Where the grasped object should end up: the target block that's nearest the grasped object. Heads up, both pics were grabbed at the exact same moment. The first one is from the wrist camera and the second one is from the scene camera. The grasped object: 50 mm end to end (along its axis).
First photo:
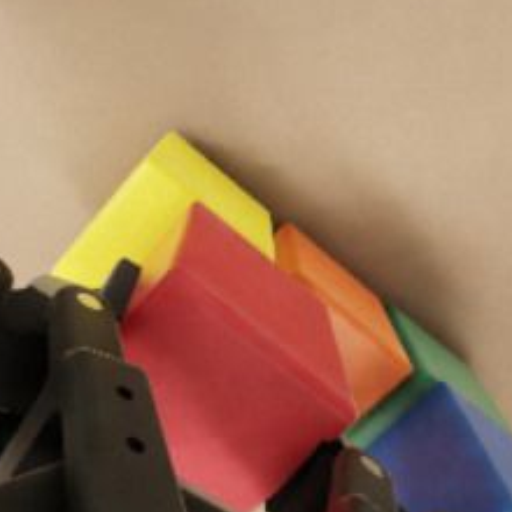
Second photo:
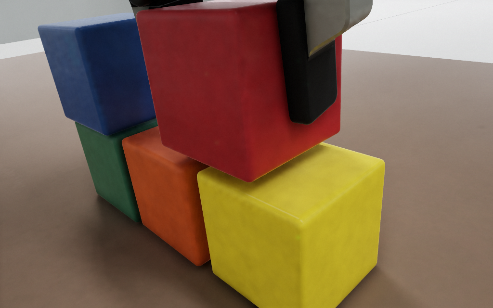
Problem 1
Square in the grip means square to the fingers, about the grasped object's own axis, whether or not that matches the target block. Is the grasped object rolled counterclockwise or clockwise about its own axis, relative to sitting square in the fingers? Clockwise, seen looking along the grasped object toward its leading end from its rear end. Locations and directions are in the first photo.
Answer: clockwise
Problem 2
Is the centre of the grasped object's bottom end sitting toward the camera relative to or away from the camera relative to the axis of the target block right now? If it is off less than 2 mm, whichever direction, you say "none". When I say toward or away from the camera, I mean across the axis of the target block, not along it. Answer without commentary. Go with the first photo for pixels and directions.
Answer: away
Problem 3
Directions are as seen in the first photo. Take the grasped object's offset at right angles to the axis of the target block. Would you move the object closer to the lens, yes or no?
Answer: Yes
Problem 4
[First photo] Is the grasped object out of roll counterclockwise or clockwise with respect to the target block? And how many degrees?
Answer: 0°
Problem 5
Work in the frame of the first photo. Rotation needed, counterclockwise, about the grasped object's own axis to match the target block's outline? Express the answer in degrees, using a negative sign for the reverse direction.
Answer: 0
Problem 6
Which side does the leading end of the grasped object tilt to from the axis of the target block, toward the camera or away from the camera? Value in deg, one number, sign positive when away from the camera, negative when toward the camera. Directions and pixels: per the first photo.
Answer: 0
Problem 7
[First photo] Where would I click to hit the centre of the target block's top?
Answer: [160, 269]
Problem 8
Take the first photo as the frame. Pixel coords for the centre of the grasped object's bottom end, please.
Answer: [208, 310]
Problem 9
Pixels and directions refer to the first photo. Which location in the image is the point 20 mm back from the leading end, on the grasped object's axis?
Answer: [202, 347]
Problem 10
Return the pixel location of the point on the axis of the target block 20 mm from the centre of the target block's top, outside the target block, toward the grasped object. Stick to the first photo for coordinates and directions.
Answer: [148, 299]
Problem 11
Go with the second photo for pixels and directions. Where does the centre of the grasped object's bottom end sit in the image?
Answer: [250, 140]
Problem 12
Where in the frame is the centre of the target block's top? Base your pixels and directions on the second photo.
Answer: [289, 165]
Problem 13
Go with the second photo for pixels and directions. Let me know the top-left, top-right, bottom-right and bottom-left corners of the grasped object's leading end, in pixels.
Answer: [160, 147], [250, 110], [342, 133], [249, 186]
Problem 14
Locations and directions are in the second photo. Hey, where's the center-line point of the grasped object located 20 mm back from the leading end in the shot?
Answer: [245, 89]
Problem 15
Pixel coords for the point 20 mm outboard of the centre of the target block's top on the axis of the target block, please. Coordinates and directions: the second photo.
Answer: [287, 113]
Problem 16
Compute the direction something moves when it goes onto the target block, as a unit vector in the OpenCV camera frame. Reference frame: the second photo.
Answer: [0.09, 0.90, 0.43]
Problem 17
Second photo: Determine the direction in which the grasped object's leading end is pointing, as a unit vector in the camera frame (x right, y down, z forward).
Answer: [0.09, 0.90, 0.43]
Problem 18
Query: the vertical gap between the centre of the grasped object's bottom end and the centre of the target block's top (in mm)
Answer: 6.2 mm
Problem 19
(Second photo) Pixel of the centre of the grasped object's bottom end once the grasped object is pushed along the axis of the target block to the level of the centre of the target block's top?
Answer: [251, 154]
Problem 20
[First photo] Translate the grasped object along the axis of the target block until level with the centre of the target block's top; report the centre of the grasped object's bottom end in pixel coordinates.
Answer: [209, 301]
